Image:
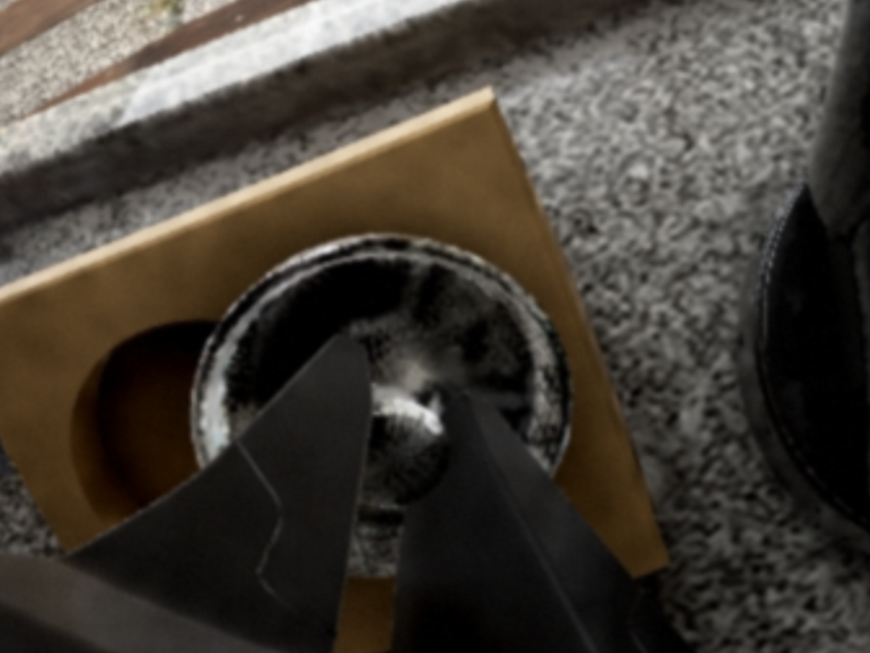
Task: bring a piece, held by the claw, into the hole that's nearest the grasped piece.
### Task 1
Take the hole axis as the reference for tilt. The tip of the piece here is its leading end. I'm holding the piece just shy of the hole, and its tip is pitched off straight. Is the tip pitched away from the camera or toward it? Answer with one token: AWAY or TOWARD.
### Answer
AWAY
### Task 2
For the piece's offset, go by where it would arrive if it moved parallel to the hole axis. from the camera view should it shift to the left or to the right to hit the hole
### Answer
to the left
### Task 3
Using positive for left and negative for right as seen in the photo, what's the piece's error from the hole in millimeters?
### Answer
-16 mm
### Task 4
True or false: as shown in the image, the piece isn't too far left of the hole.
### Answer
True
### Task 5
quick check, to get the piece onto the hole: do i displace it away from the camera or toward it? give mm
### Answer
away from the camera, 23 mm
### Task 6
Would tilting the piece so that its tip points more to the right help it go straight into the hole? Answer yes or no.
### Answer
yes
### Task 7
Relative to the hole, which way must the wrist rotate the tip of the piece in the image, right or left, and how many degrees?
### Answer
Right, 9 degrees
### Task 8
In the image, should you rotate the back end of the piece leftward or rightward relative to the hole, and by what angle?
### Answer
Leftward, 9°
